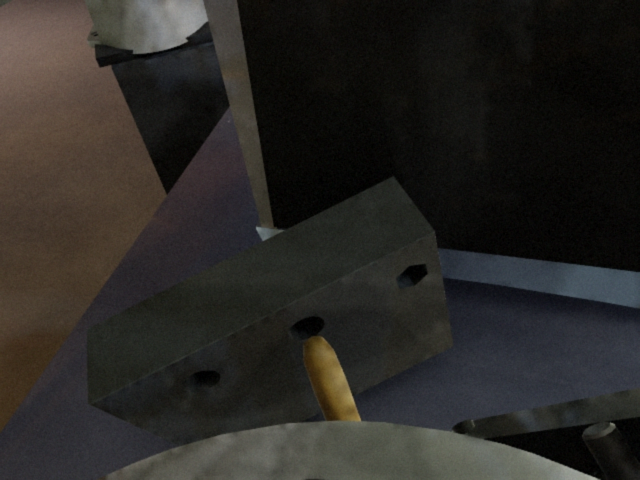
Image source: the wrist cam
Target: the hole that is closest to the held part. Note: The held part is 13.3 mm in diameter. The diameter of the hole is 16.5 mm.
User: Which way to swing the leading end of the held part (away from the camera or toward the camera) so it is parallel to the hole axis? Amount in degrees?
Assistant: Toward, 0.5°
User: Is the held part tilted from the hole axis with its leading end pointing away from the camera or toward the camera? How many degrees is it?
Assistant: Away, 0.5°
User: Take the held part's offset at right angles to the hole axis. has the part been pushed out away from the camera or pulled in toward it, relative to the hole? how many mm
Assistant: pulled in toward the camera, 3 mm
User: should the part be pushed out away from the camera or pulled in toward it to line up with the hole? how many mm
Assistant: pushed out away from the camera, 3 mm
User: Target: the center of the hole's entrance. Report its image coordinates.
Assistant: (306, 328)
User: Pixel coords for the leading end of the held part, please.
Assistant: (311, 338)
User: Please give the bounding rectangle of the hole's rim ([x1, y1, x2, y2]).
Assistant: [288, 316, 324, 340]
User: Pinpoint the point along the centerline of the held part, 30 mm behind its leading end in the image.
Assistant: (337, 405)
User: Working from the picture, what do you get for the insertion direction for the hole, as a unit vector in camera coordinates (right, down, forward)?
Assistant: [-0.34, -0.68, 0.65]
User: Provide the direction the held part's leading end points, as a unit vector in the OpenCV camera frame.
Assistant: [-0.33, -0.68, 0.66]
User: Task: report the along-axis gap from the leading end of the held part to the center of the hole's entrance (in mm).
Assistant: 7 mm
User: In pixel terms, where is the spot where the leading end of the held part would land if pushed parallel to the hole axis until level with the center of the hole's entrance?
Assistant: (306, 325)
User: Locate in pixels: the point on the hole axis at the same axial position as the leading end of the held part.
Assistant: (312, 342)
